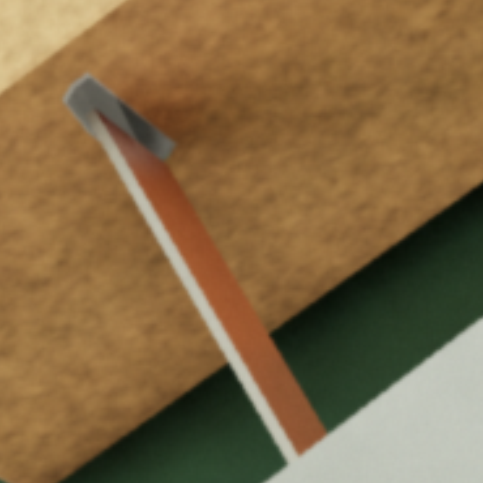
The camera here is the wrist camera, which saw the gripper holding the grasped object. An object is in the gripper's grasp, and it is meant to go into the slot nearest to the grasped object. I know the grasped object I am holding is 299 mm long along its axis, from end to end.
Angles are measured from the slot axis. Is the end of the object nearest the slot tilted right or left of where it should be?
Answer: left

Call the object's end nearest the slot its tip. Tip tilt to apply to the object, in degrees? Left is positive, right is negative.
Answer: -2°

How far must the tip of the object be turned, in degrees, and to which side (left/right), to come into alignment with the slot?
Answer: 2 degrees, right

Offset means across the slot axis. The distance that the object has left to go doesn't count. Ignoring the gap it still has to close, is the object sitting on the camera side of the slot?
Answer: No
